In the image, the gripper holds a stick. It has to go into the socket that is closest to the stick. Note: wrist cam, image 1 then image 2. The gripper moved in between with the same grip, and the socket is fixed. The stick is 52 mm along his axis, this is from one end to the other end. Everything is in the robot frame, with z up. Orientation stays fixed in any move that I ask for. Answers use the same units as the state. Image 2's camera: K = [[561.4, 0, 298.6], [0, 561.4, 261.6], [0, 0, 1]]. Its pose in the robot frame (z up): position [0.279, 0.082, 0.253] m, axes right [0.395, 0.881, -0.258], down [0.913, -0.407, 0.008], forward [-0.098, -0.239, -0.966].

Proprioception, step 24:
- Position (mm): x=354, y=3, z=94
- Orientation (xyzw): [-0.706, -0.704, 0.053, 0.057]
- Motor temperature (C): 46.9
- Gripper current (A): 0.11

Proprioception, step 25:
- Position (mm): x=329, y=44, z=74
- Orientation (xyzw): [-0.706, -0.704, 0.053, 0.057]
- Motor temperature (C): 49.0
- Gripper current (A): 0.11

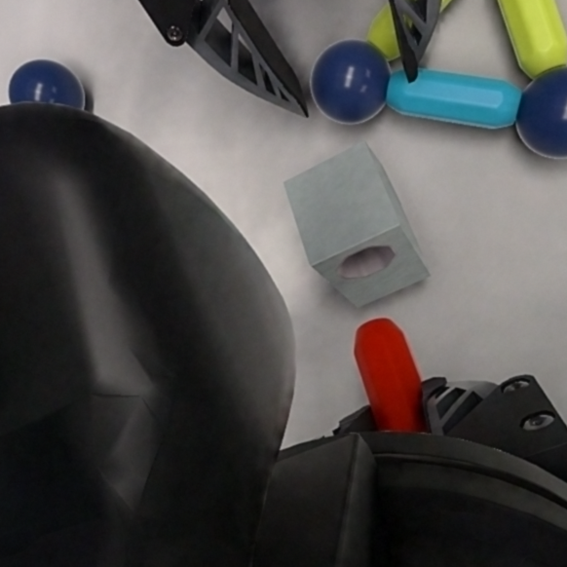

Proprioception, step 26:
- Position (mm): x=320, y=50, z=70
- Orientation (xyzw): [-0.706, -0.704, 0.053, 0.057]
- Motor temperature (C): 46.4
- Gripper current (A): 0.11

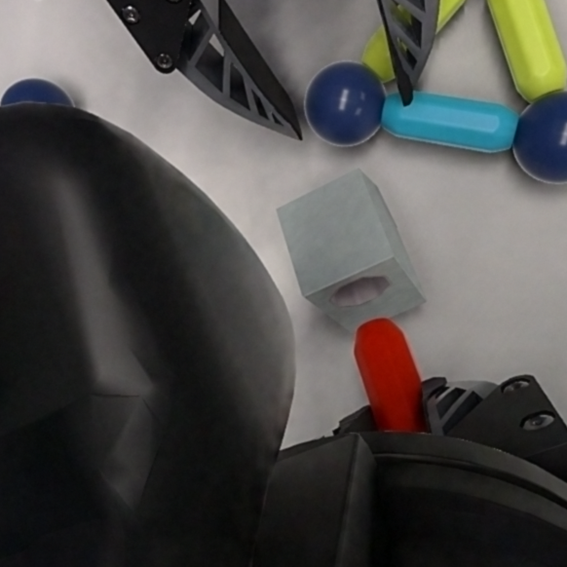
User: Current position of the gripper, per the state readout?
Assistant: x=320, y=50, z=70

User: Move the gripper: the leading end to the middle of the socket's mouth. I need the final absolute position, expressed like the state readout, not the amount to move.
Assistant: x=307, y=50, z=65

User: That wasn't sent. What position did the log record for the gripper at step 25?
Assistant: x=329, y=44, z=74

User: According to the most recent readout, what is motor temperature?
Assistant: 46.4 C
